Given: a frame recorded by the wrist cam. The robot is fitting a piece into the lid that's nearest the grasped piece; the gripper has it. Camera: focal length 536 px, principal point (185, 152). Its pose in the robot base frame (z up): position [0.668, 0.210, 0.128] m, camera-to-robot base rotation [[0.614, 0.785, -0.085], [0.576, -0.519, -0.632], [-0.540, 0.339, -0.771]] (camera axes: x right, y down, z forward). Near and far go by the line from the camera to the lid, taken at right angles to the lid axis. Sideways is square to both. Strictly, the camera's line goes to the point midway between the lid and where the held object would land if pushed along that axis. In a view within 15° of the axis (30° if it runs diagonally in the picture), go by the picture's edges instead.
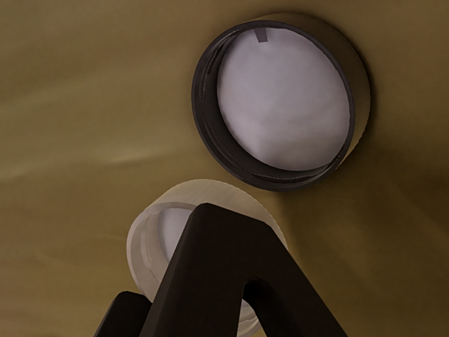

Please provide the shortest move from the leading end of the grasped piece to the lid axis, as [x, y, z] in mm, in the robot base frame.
[-16.7, 7.9, 0.0]
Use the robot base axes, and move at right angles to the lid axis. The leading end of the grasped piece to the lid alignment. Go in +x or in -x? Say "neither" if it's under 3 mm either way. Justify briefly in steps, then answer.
Move down in the image ≈ -16.6 mm, along [1.00, 0.02, 0.00]
Move away from the camera ≈ -8.2 mm, along [0.02, -1.00, 0.00]
x: -16.6 × 1.0 + -8.2 × 0.02 = -16.8 mm
Final answer: -x
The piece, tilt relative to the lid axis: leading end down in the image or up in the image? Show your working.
Leading end at (219, 245)
10 mm back along its center line: (195, 273)
If it were straight, that would be at (192, 270)
The difference has a component of 3.6 px down in the image
At about 5.45 px/mm, that's 3.6 / 5.45 = 0.7 mm
Its back end leans asin(0.7 / 10) = 4° that way, so its leading end points up in the image
Final answer: up
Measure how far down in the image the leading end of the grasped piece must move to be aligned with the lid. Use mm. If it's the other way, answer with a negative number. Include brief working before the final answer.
Leading end at (219, 245), lid at (265, 110)
Gap along the axis ≈ 34.2 mm
Pushed straight in, it lands at (286, 180)
Its miss has a component of 67.5 px down in the image
Scale that way ≈ 4.08 px/mm
Offset = 67.5 / 4.08 = 16.5 mm
Final answer: -16.5
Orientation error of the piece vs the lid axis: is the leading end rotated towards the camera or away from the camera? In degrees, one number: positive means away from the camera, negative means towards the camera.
+1
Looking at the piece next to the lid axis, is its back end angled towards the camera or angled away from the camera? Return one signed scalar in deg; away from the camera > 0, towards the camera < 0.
-1
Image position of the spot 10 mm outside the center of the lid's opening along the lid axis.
(247, 122)
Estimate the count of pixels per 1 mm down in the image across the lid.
4.1
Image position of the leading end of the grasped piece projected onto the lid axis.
(191, 159)
